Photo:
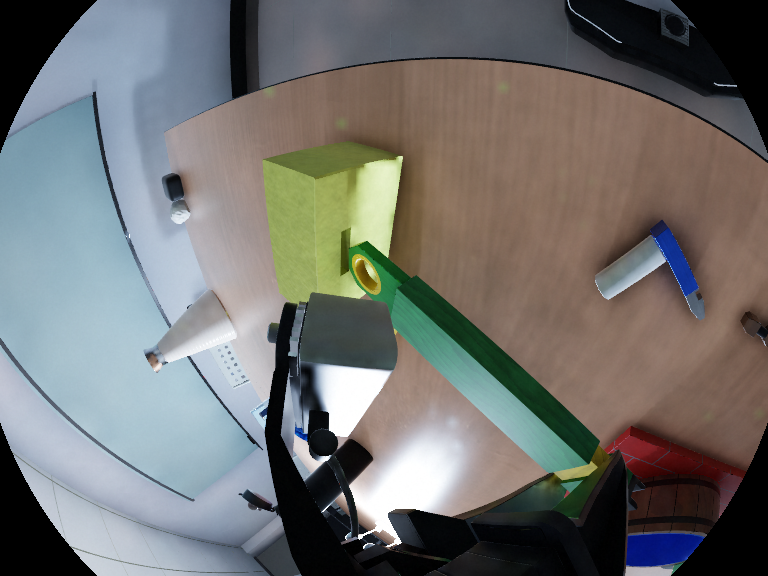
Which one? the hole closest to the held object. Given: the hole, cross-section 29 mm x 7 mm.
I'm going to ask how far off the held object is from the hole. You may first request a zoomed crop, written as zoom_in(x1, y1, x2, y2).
zoom_in(280, 180, 570, 470)
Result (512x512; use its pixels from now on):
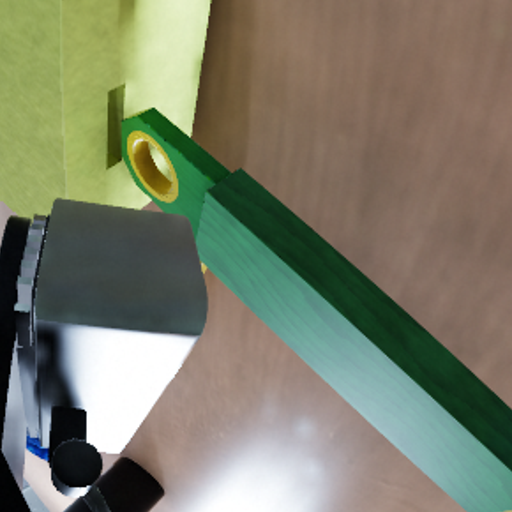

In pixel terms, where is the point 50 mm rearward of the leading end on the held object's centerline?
(253, 248)

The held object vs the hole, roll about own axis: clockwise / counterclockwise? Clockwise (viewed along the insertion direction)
Counterclockwise

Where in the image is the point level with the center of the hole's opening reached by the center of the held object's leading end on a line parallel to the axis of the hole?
(111, 123)

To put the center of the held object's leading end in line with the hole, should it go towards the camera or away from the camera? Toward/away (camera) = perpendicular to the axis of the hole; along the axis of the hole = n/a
Away

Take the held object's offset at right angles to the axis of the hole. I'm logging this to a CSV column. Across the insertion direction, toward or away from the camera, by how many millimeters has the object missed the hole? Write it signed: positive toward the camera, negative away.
3

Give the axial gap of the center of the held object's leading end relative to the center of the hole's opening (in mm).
7 mm

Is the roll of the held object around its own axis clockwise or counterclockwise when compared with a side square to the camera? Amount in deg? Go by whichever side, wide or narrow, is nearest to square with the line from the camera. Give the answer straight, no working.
Clockwise, 32.1°

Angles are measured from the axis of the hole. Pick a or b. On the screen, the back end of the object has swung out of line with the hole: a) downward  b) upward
a

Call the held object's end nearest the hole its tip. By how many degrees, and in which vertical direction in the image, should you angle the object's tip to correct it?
10.0° down

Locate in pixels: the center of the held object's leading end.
(128, 134)

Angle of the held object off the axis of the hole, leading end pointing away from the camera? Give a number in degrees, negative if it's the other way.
1.3

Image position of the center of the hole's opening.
(115, 128)

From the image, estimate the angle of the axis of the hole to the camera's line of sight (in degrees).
55.2°

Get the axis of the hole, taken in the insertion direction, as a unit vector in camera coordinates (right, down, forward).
[-0.78, -0.48, 0.41]
